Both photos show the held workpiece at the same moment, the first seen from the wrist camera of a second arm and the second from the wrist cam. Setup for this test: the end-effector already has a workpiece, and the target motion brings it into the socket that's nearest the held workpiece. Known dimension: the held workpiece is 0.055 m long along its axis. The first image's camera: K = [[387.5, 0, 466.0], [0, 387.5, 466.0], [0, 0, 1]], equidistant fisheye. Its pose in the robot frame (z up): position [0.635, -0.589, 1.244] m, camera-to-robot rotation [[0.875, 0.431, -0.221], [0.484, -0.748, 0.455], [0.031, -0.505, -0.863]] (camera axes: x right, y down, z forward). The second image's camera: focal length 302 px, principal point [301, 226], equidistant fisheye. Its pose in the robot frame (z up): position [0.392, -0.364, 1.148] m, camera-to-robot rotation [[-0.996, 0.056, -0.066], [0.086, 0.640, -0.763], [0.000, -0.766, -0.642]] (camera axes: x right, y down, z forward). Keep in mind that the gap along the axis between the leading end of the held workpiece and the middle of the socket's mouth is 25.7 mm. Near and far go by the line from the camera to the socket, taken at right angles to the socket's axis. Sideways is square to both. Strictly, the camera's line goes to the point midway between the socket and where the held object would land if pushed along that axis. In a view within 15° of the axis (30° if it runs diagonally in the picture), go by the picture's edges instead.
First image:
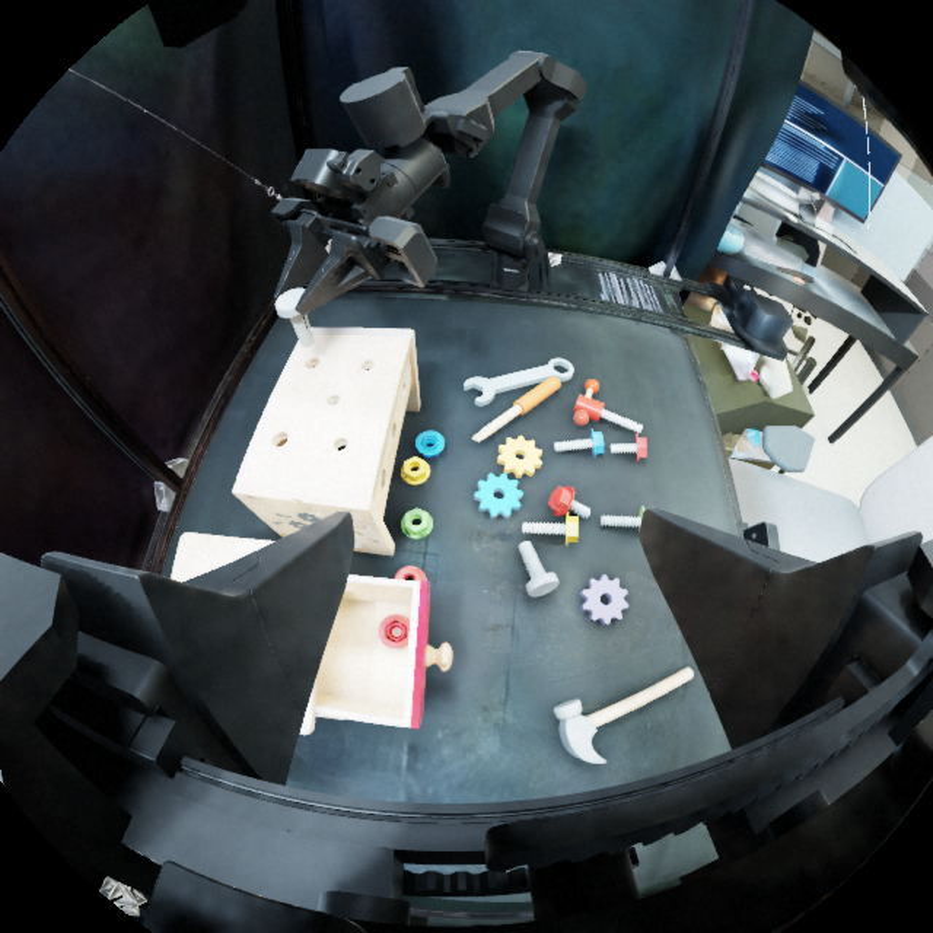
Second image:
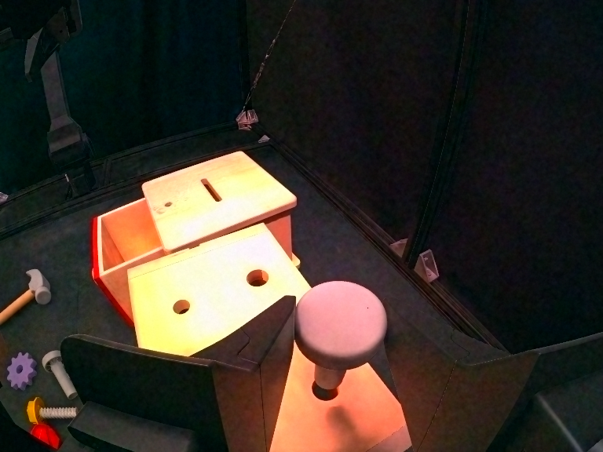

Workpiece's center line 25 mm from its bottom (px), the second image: [333, 354]
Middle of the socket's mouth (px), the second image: [325, 387]
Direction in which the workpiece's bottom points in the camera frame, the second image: [-0.01, 0.78, 0.63]
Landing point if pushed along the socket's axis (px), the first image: [314, 361]
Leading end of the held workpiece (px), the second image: [328, 376]
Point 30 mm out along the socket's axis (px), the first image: [304, 341]
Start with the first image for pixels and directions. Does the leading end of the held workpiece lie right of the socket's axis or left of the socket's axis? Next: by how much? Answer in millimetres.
Right, 2.9 mm
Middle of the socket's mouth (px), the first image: [312, 362]
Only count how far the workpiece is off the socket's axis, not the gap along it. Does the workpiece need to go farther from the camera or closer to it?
Closer to the camera, by 0.9 mm.
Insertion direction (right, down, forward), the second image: [0.00, 0.77, 0.64]
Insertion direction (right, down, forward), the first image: [-0.03, 0.50, 0.86]
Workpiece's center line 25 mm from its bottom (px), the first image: [300, 323]
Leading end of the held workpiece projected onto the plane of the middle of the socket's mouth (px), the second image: [325, 392]
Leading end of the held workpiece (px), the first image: [308, 342]
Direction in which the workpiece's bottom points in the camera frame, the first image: [-0.01, 0.50, 0.87]
